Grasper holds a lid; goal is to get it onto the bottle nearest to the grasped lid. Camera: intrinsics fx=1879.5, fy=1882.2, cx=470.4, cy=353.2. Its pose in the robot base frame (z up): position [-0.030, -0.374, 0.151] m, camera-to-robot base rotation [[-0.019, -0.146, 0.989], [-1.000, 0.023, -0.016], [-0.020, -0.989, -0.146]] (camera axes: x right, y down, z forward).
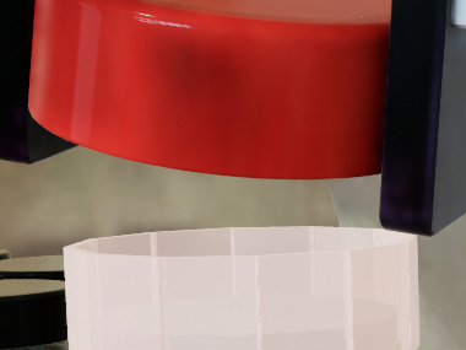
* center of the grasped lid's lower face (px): x=234, y=123
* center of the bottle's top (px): x=243, y=240
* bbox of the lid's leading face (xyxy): [28, 73, 435, 181]
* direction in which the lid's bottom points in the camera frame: [-0.13, 0.93, 0.35]

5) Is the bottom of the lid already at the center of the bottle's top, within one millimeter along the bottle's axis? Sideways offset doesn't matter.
no
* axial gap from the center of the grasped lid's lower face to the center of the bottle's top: 16.2 mm
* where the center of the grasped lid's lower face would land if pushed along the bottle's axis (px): x=239, y=241
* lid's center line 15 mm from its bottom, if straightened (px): x=230, y=10
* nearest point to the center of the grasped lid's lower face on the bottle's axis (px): x=238, y=122

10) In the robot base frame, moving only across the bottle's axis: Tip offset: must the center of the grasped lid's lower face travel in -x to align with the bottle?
no

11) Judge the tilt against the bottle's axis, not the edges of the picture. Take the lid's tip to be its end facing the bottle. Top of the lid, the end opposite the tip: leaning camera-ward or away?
Camera-ward

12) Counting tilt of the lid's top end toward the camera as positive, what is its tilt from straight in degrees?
13°

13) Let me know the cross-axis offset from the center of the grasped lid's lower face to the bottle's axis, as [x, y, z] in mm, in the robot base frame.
[1.9, -0.3, 0.0]

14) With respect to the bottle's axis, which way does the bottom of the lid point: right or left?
left

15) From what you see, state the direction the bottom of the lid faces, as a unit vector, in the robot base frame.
[0.21, 0.14, -0.97]
